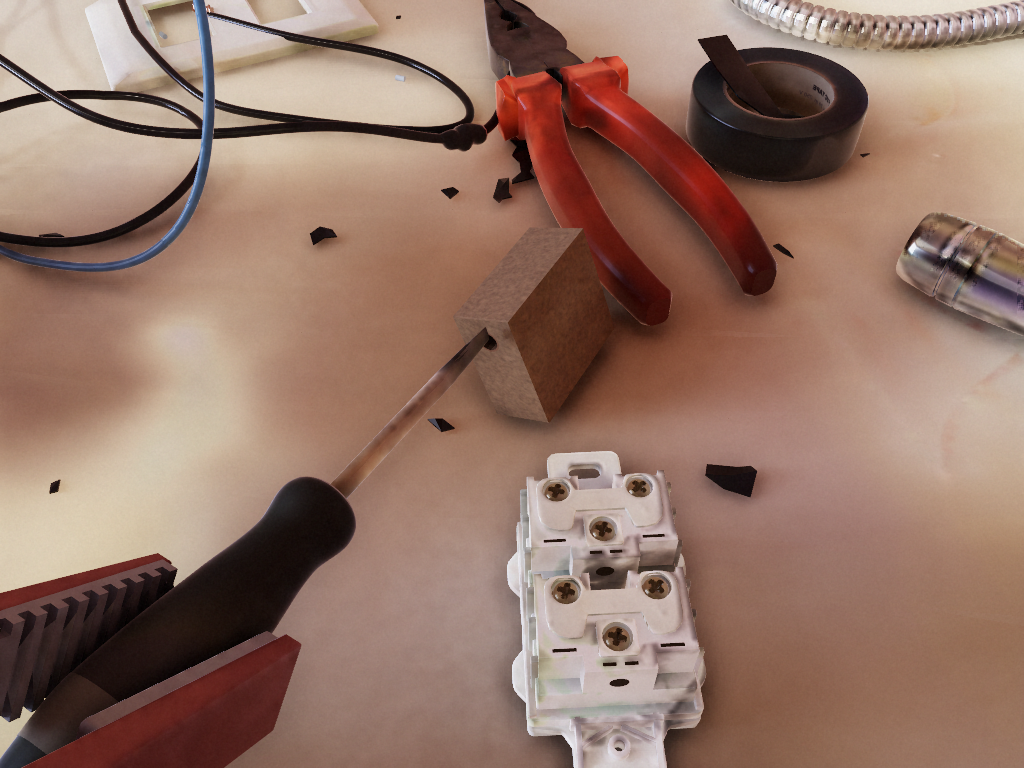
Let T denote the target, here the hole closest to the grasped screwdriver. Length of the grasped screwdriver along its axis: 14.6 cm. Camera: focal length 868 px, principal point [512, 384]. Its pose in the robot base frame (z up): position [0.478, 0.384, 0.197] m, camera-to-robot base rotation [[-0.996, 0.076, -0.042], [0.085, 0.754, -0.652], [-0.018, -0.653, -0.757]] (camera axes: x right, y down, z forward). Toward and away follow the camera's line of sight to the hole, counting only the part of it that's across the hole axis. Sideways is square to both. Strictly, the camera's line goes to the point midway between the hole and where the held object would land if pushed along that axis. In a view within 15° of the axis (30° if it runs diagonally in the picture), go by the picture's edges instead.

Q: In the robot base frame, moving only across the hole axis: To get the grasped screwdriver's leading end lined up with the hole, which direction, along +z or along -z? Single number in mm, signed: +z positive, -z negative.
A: -6.7
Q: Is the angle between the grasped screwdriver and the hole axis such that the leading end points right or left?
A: Right
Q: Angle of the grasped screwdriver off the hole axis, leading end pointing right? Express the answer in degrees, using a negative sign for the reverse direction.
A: 3.2
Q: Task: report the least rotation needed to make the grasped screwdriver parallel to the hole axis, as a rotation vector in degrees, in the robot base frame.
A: [-4, 3, 1]
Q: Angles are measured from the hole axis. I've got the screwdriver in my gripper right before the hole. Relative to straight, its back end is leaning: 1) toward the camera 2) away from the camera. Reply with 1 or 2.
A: 1
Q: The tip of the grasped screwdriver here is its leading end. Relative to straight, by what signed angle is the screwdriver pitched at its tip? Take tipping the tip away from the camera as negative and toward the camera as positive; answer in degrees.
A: -4.1°
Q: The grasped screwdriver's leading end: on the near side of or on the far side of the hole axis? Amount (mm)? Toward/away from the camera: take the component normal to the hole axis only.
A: 6.7 mm to the near side
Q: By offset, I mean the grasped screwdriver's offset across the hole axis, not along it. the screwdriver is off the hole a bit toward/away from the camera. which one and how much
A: toward, 6.7 mm
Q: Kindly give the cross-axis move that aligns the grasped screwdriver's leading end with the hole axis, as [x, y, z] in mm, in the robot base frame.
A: [1.5, -1.0, -6.7]
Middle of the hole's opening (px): [487, 341]
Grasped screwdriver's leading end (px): [487, 333]
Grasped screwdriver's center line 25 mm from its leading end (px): [432, 391]
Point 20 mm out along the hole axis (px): [447, 391]
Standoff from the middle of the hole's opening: 2.9 mm
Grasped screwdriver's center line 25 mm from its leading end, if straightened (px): [434, 398]
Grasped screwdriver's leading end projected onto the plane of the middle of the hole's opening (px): [492, 326]
